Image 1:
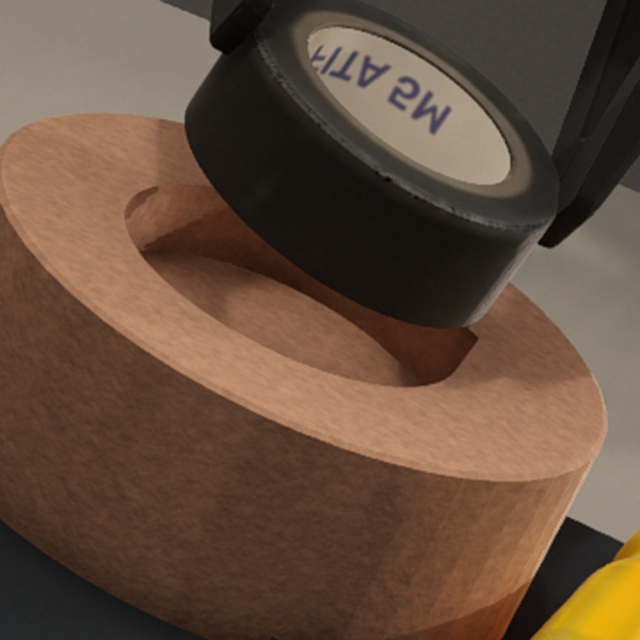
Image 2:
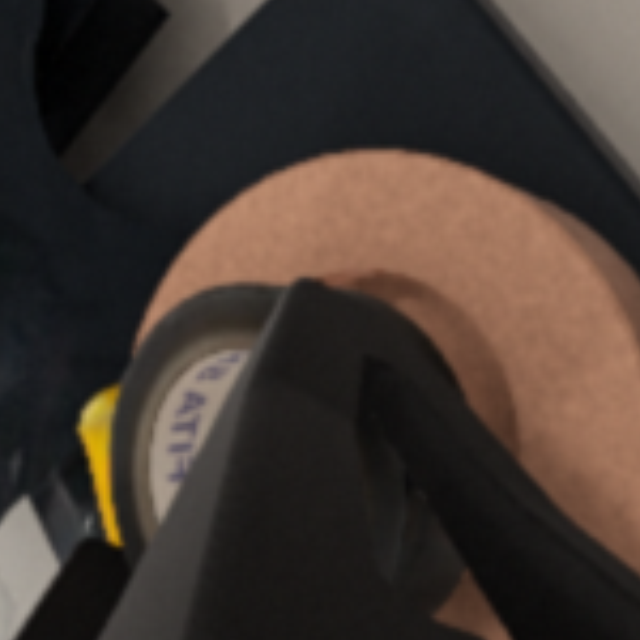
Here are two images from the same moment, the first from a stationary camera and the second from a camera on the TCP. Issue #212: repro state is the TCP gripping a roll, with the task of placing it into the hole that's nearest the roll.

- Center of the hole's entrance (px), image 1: [306, 286]
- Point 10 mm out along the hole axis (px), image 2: [323, 451]
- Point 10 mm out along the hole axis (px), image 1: [337, 223]
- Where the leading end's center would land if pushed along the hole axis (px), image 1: [315, 281]

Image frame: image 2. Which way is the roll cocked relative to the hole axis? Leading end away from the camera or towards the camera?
Towards
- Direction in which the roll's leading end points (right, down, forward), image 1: [-0.53, 0.74, 0.42]
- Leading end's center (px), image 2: [323, 473]
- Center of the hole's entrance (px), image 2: [355, 444]

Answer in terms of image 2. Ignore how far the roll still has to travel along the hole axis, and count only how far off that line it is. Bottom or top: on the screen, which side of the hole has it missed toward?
bottom

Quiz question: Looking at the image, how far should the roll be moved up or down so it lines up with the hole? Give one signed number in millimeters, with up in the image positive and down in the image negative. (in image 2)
+2.9 mm
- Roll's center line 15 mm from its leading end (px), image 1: [411, 124]
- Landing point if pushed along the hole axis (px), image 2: [360, 463]
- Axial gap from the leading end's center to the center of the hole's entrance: 11.7 mm

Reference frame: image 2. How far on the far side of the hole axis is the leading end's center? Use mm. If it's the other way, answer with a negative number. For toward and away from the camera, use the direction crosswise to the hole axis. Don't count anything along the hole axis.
-0.2
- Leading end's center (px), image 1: [350, 208]

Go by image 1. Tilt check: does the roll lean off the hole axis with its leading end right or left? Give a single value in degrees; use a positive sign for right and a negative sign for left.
-9

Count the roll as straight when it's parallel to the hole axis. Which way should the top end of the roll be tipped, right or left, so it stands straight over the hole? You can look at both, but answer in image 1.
It should be tipped left.
